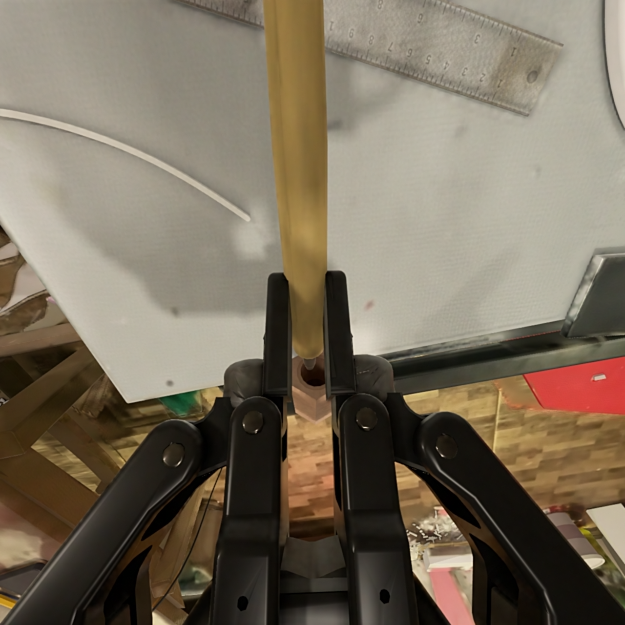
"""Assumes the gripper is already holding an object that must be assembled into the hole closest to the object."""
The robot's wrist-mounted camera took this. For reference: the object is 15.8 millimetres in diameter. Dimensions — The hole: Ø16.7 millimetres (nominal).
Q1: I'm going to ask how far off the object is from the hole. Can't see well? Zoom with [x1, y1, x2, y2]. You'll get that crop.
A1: [250, 280, 390, 420]
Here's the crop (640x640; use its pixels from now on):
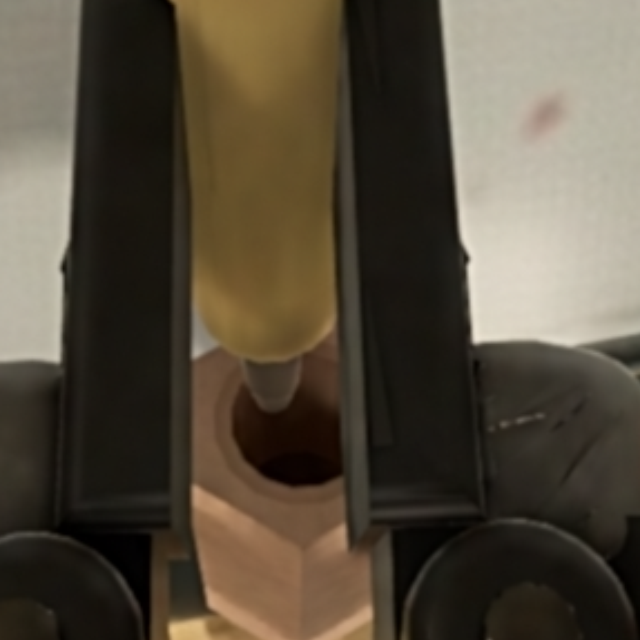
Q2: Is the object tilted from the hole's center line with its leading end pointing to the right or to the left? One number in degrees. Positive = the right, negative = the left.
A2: 1
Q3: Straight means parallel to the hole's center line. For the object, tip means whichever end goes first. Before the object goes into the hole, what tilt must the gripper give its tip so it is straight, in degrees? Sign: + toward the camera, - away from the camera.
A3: -4°
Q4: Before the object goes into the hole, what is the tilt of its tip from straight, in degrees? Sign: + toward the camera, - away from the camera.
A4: +4°
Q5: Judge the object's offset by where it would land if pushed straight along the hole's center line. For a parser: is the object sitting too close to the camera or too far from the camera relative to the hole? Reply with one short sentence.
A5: It is too close to the camera.
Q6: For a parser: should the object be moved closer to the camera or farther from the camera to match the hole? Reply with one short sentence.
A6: It should be moved farther from the camera.
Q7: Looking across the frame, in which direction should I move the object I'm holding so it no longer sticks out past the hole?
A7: To the right.
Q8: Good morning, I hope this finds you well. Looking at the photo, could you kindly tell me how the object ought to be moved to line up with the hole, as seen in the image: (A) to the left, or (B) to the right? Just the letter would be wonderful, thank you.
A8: B
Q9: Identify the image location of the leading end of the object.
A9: [273, 397]
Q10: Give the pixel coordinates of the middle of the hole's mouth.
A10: [301, 418]
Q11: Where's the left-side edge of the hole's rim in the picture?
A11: [229, 418]
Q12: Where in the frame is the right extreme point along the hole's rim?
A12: [373, 418]
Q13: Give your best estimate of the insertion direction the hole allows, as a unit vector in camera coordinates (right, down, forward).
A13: [0.00, 0.57, 0.82]
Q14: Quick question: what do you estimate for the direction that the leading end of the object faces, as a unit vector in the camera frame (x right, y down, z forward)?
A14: [0.01, 0.63, 0.78]
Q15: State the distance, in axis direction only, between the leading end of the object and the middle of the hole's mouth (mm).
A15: 11.4
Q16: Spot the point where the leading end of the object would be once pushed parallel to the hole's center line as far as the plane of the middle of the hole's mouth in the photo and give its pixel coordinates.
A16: [274, 438]
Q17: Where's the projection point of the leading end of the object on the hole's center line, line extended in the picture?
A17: [302, 377]
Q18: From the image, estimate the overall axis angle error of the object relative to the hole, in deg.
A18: 4
